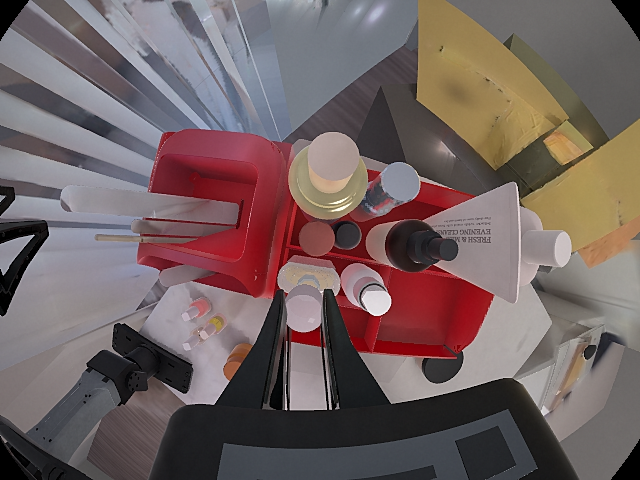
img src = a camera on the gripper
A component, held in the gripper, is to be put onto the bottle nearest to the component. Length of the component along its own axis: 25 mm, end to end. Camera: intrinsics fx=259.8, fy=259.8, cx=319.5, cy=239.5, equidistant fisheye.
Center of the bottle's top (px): (307, 290)
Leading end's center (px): (304, 302)
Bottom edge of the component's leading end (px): (304, 320)
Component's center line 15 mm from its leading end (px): (303, 309)
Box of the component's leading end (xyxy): [286, 284, 323, 320]
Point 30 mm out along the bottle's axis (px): (306, 301)

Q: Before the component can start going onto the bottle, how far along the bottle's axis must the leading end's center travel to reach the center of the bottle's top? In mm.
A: Unclear when looking along the axis: roughly 25 to 44 mm. A look from the side would help.
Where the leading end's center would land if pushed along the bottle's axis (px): (306, 290)

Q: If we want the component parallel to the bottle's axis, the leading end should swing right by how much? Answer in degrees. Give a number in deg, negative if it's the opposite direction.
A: 0

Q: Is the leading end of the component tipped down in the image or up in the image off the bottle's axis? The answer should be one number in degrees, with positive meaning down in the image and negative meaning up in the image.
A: 1

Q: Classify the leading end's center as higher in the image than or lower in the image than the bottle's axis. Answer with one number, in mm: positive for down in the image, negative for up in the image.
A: 0
